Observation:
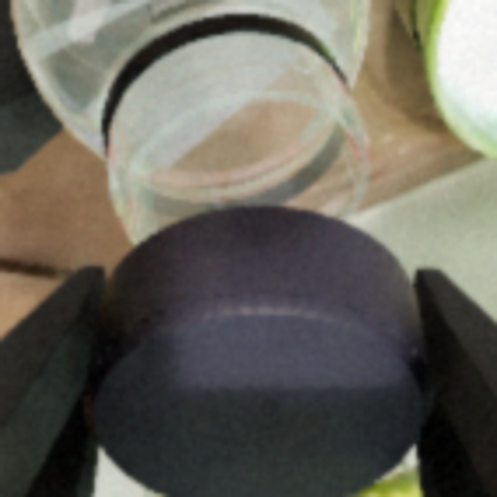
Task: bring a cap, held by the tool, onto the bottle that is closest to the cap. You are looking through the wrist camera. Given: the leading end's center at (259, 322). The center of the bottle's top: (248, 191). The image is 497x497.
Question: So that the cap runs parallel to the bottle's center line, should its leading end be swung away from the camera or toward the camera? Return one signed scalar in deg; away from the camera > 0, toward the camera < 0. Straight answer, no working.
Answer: -5

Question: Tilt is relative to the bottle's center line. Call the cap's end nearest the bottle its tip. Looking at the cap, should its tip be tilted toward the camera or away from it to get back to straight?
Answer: toward

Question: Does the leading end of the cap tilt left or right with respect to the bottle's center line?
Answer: right

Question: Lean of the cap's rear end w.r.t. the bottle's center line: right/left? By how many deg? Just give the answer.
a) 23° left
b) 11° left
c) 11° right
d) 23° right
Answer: b

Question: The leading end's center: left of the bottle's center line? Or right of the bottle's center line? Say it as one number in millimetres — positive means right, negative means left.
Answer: -2.9

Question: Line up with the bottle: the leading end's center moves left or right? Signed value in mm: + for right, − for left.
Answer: 2.9
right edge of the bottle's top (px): (371, 158)
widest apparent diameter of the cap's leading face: 319 px
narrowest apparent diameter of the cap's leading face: 212 px
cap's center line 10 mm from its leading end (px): (259, 392)
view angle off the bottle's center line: 46°
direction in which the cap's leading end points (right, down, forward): [-0.03, -0.57, 0.82]
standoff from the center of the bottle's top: 22.6 mm
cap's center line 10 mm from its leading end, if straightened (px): (277, 393)
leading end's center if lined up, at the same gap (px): (283, 319)
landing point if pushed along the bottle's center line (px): (227, 193)
